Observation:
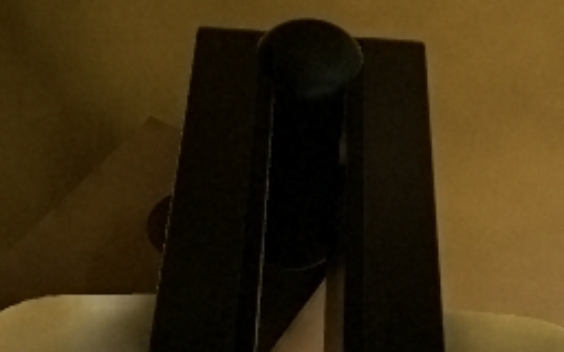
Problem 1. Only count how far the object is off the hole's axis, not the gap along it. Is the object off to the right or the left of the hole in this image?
The right

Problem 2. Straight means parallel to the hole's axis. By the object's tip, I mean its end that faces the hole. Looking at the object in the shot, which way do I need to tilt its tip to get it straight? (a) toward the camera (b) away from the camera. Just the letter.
a

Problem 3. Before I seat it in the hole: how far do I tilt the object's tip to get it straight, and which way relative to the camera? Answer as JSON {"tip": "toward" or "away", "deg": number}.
{"tip": "toward", "deg": 3}

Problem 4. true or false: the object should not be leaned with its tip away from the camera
true

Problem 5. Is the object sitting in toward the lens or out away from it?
in
